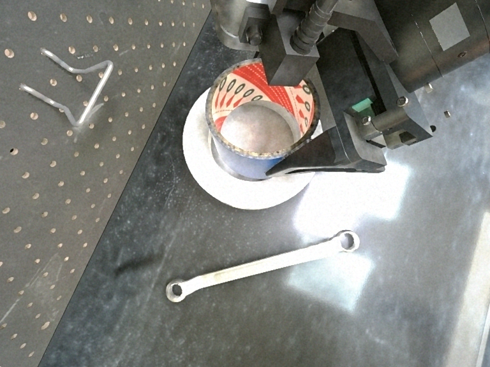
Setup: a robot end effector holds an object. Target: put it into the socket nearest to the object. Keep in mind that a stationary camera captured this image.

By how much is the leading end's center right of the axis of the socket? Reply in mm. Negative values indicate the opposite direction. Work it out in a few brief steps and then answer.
Leading end at [260, 135], socket at [252, 137]
Gap along the axis ≈ 5.4 mm
Pushed straight in, it lands at [259, 137]
Its miss has a component of 7.0 px right
Scale that way ≈ 1.06 px/mm
Offset = 7.0 / 1.06 = 6.6 mm
Answer: 6.6

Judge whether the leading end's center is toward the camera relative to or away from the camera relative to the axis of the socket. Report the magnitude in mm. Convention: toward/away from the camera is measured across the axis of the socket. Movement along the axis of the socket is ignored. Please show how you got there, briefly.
Leading end at [260, 135], socket at [252, 137]
Gap along the axis ≈ 5.4 mm
Pushed straight in, it lands at [259, 137]
Its miss has a component of 0.9 px away from the camera
Scale that way ≈ 1.02 px/mm
Offset = 0.9 / 1.02 = 0.9 mm
Answer: away, 0.9 mm

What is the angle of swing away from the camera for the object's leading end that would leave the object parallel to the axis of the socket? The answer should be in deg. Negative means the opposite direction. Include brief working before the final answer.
If it were straight, the object would be seen about 21° from end-on
It's seen about 26° from end-on
Its rear end leans 26 - 21 = 5° away from the camera, so its leading end points toward the camera
Answer: 5
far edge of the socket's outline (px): [257, 96]
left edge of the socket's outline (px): [208, 132]
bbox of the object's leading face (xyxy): [214, 95, 305, 179]
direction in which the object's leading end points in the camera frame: [0.03, 0.26, 0.97]
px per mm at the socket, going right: 1.1
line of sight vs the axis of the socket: 20°
